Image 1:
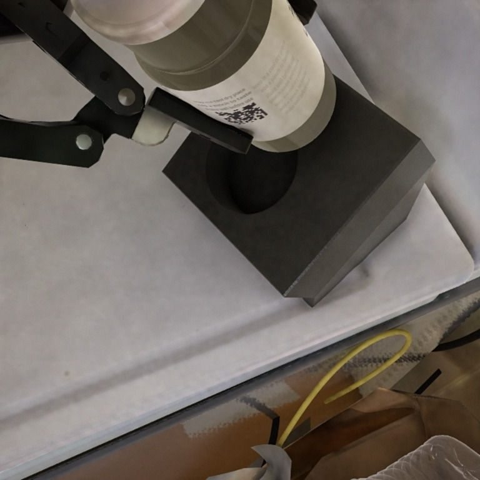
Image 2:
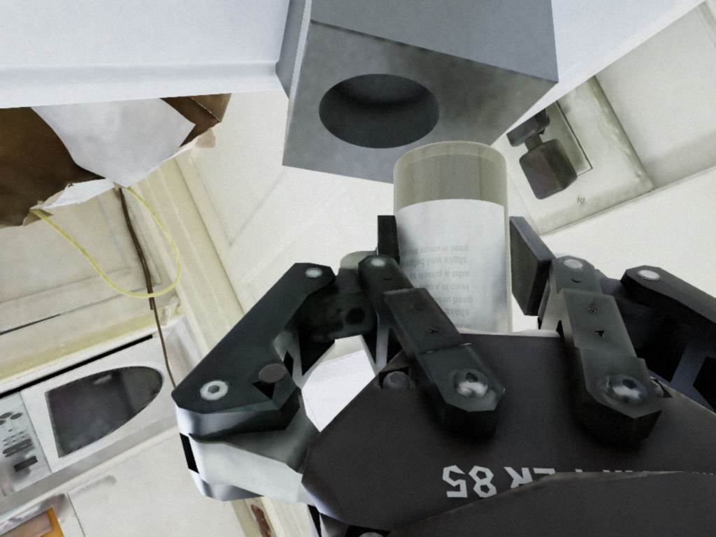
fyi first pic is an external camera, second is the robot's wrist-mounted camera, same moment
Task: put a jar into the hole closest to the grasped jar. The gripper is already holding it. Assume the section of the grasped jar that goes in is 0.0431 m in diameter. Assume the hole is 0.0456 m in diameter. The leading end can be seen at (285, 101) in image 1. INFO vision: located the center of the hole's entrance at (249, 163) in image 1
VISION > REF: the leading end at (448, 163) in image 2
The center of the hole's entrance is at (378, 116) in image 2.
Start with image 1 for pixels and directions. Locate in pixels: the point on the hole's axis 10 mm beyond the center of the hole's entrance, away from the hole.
(239, 157)

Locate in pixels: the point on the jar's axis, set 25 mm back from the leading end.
(264, 80)

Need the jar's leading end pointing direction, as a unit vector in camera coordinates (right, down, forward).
[0.38, 0.07, 0.92]

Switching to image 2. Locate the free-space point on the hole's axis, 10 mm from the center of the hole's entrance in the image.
(377, 139)

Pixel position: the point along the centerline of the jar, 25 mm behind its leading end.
(449, 224)

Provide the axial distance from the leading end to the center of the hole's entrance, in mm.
13.0

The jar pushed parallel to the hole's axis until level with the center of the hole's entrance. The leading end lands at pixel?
(448, 134)

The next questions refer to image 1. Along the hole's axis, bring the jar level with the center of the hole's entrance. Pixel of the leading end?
(297, 111)

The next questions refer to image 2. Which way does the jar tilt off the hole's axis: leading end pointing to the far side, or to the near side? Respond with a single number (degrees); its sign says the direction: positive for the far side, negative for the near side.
-6

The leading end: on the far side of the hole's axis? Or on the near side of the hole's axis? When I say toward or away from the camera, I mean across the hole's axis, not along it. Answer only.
Far side

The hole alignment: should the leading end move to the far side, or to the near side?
Near side
